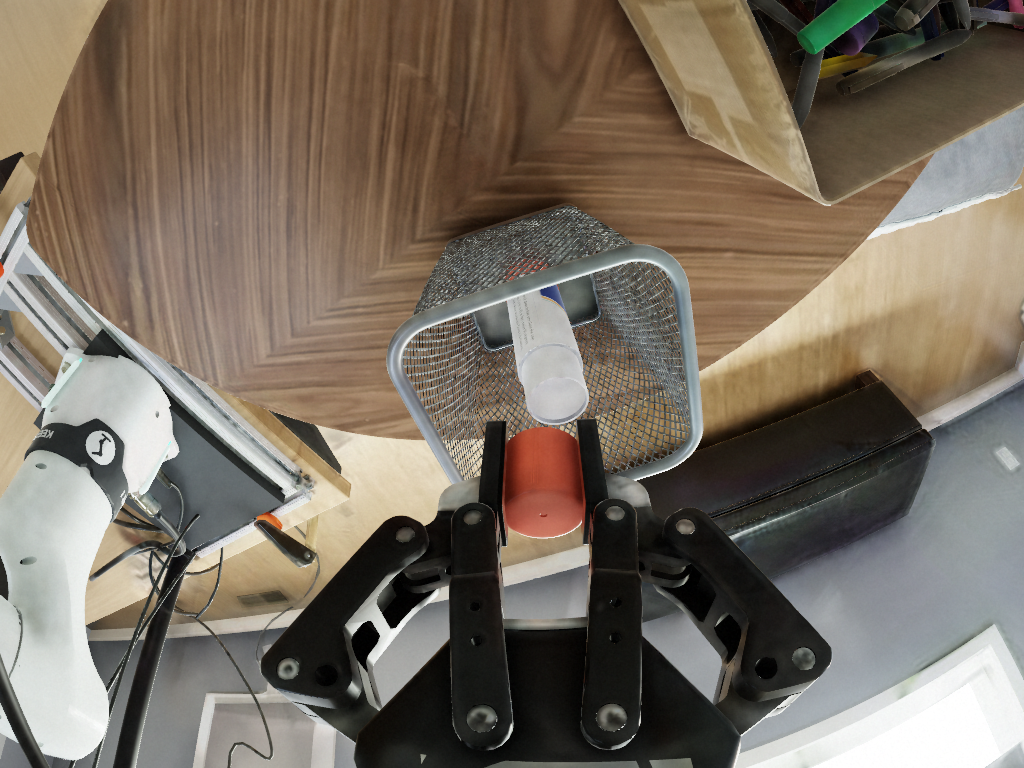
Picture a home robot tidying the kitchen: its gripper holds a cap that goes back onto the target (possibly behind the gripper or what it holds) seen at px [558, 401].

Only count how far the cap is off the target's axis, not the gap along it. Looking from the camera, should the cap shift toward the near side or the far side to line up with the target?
Near side

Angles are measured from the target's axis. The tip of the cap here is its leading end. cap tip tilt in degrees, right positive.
6

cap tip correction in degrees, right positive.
-6

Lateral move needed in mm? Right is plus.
9 mm
